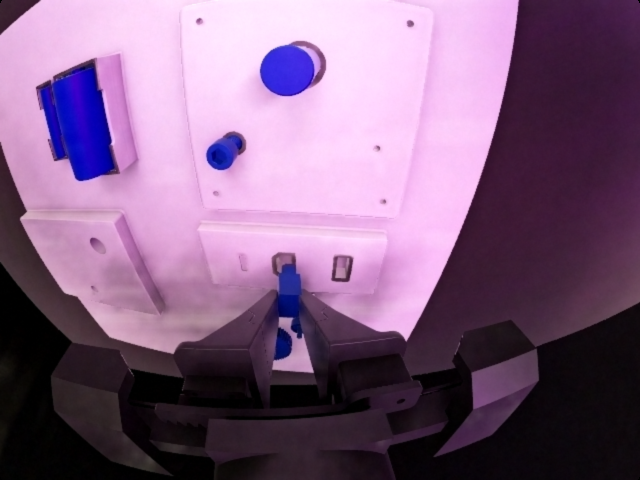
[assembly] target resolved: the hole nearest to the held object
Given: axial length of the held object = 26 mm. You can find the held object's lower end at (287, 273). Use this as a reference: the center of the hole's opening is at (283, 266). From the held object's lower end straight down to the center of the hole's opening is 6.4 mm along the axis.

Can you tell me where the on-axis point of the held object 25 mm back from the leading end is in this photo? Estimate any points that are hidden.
(288, 305)
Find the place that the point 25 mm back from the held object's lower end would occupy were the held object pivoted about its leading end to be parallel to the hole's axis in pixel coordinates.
(282, 305)
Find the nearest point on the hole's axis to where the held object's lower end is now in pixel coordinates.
(282, 273)
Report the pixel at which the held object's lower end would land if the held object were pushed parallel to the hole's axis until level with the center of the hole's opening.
(288, 266)
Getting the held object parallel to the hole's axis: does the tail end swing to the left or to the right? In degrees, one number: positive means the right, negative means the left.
-8.2
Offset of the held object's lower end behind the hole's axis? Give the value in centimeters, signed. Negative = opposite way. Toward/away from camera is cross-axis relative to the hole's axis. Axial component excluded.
-0.1
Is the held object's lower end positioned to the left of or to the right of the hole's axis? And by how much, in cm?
right, 0.3 cm
